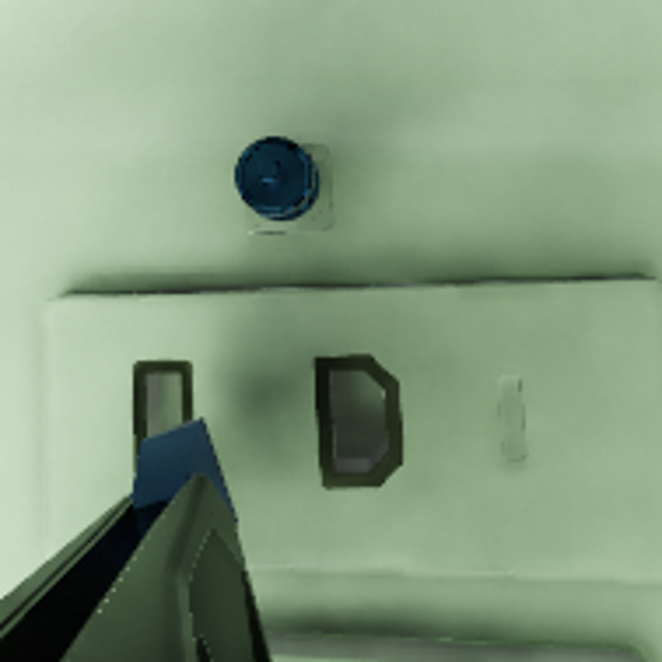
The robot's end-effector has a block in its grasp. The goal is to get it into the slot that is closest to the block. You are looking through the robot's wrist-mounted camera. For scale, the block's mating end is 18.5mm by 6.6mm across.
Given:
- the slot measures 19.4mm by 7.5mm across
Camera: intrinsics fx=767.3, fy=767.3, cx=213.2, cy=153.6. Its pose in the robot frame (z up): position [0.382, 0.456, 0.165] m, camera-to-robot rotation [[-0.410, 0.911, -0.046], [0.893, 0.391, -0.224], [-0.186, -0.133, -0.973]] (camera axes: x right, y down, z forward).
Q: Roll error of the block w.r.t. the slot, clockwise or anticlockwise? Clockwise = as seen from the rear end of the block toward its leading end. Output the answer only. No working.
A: anticlockwise
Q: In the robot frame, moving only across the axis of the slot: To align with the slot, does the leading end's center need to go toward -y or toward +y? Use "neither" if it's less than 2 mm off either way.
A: -y
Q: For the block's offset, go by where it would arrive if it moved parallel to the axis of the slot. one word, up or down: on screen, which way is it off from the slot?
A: down
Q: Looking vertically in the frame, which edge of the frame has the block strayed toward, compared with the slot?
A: The bottom edge
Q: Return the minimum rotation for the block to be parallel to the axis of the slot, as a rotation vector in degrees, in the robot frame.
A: [2, -3, 0]
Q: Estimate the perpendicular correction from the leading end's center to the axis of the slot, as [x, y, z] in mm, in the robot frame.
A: [-0.8, -11.6, 0.0]
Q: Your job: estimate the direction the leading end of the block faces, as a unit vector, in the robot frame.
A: [-0.06, -0.03, -1.00]
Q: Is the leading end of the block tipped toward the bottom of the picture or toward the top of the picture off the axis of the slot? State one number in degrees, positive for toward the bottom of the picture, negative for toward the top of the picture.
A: -3.7
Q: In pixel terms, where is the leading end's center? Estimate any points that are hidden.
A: [203, 474]
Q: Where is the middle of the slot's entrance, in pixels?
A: [163, 424]
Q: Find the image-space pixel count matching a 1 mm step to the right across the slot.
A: 5.0
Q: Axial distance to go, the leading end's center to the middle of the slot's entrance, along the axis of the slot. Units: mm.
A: 11.8 mm
